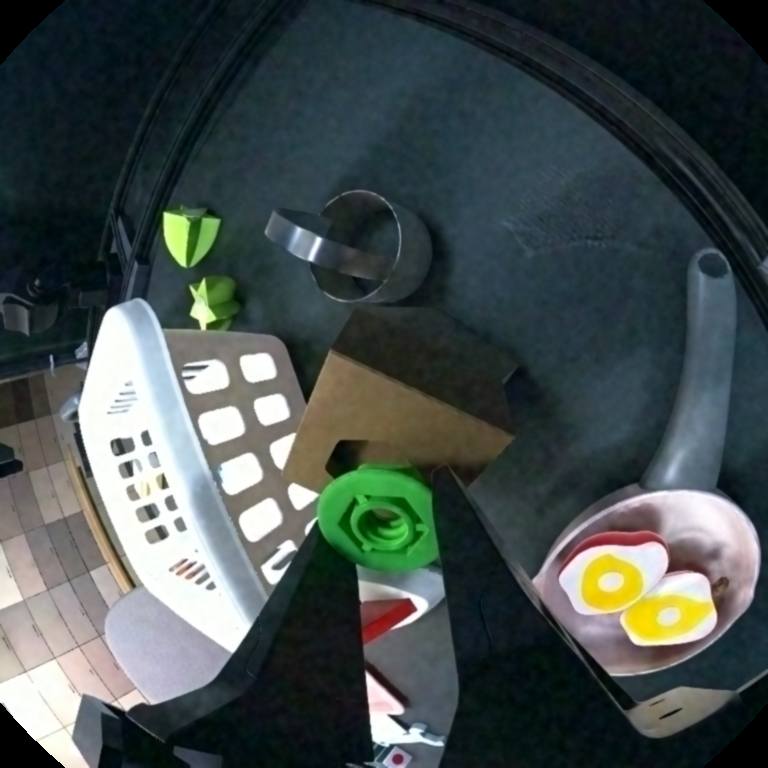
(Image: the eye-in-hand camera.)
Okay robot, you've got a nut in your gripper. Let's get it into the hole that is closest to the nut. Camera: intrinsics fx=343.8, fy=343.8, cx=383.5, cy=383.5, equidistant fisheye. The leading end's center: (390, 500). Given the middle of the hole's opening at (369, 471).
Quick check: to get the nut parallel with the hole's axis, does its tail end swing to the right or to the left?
right
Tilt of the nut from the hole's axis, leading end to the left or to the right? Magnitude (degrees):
4° right
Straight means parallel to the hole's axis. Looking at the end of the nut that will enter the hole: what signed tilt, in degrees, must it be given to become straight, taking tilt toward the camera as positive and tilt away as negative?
14°
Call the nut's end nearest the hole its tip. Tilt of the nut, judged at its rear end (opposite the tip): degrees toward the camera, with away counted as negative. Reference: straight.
14°
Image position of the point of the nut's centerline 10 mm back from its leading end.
(383, 523)
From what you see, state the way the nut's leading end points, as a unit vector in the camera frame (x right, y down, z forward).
[0.17, -0.31, 0.94]
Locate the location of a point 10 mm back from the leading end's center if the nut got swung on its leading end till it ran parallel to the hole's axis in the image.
(385, 529)
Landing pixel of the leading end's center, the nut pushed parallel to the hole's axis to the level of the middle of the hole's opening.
(394, 473)
